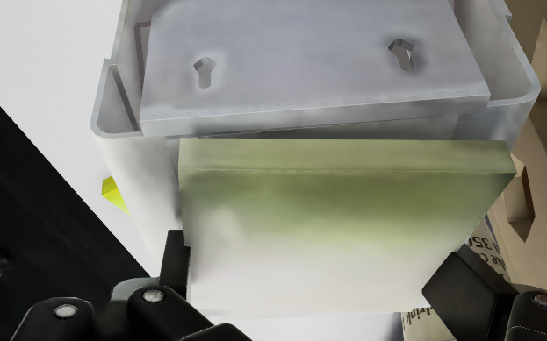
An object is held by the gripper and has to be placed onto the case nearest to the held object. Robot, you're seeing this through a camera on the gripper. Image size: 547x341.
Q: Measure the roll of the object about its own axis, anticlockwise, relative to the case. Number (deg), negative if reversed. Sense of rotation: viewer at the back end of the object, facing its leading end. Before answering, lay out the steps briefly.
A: Across its leading end, its midline runs from (185, 225) to (445, 228)
Matched to the case, that would run from (187, 235) to (451, 218)
So it's rolled about 8° clockwise
Answer: -8
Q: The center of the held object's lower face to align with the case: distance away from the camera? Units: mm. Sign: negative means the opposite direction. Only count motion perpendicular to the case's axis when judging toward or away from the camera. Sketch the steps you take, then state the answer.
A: Leading end at (315, 226), case at (314, 243)
Gap along the axis ≈ 4.8 mm
Pushed straight on, it lands at (313, 213)
Its miss has a component of 29.2 px nearer to the camera
Scale that way ≈ 1.71 px/mm
Offset = 29.2 / 1.71 = 17.1 mm
Answer: 17.1
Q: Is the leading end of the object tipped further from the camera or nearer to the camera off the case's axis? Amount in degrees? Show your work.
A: Leading end at (315, 226)
10 mm back along its center line: (318, 255)
If it were straight, that would be at (318, 255)
The difference has a component of 0.1 px further from the camera
At about 1.74 px/mm, that's 0.1 / 1.74 = 0.1 mm
Its back end leans asin(0.1 / 10) = 1° that way, so its leading end points nearer to the camera
Answer: nearer, 1°
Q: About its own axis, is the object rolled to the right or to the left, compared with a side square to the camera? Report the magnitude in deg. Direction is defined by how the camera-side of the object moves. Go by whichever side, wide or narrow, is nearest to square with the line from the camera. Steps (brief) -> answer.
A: Across its leading end, its midline runs from (185, 225) to (445, 228)
Square to the camera, that would run from (189, 240) to (453, 211)
So it's rolled about 13° to the right
Answer: right, 13°
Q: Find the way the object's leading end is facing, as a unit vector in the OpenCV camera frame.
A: [0.02, -0.82, 0.58]
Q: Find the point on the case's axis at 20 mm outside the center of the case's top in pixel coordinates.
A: (320, 298)
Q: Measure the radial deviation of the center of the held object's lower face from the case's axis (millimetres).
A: 17.1 mm
